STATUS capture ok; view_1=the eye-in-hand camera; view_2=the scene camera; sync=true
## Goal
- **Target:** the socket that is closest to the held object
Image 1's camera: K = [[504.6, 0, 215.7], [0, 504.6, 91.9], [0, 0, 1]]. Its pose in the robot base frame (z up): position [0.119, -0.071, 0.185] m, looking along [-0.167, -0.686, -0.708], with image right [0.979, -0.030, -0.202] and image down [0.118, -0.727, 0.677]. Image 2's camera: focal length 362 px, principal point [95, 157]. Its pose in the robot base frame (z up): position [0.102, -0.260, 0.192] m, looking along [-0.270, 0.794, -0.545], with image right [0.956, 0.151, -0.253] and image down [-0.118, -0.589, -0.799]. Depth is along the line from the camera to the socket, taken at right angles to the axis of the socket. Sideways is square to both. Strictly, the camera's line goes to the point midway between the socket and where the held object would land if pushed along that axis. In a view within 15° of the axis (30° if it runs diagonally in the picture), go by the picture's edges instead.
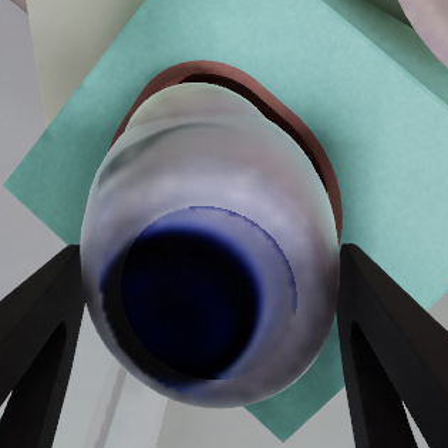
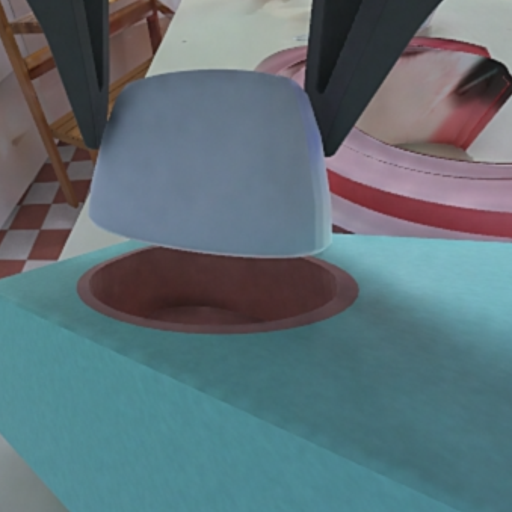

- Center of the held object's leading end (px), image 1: [213, 210]
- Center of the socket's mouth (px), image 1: [219, 195]
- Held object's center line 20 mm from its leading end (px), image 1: [211, 241]
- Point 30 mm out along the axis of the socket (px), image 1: [196, 235]
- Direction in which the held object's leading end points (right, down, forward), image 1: [0.01, -0.11, 0.99]
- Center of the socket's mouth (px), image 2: [199, 270]
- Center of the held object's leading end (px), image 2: [196, 226]
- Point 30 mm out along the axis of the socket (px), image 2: [187, 166]
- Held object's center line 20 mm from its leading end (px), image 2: [200, 156]
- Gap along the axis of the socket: 13 mm
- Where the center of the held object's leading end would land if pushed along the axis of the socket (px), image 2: [201, 270]
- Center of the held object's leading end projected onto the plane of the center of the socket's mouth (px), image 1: [221, 195]

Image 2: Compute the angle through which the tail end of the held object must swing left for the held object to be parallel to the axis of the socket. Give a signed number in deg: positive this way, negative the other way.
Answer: 10

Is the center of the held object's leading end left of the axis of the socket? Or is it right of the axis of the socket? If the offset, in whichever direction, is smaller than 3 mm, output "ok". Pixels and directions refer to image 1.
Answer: ok
